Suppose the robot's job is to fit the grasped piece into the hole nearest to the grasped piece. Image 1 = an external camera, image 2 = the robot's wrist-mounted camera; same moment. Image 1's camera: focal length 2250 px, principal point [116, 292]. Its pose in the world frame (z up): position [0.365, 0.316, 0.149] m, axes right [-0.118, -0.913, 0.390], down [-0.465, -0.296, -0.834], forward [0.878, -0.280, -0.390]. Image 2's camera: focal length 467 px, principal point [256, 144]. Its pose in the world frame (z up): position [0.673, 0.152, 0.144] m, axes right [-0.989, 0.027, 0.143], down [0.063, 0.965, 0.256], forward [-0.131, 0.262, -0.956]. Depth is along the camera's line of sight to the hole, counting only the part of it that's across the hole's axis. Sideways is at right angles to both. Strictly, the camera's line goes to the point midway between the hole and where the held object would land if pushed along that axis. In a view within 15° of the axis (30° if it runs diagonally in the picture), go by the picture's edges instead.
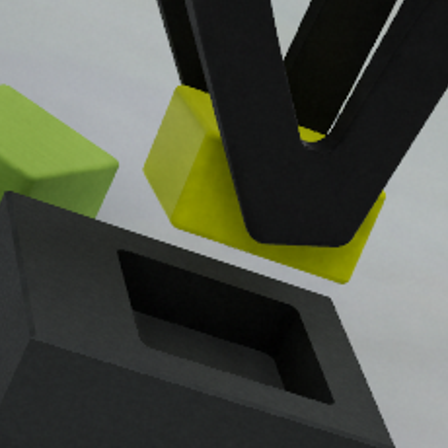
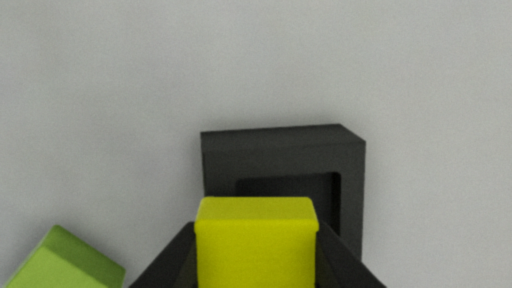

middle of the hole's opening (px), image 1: [223, 324]
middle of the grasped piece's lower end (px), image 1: [241, 228]
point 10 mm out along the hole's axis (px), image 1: [251, 267]
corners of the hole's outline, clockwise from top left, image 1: [115, 246], [296, 306], [336, 407], [141, 345]
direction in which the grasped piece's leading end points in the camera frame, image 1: [-0.37, 0.89, 0.26]
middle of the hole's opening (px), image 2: [289, 225]
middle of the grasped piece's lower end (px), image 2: [256, 246]
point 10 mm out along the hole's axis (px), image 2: [297, 241]
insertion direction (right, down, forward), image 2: [-0.14, -0.26, 0.96]
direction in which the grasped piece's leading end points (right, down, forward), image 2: [0.00, -0.27, 0.96]
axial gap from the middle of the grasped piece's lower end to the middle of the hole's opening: 11 mm
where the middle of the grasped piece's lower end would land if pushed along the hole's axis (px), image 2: [250, 228]
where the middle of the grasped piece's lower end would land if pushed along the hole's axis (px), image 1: [211, 289]
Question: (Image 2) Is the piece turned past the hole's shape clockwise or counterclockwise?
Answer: clockwise
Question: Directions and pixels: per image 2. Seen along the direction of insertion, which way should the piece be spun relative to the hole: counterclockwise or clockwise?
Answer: It should be spun counterclockwise.
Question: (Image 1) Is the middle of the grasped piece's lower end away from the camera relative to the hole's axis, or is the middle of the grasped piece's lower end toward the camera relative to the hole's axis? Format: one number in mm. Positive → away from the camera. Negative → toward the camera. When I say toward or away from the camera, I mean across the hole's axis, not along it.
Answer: +10
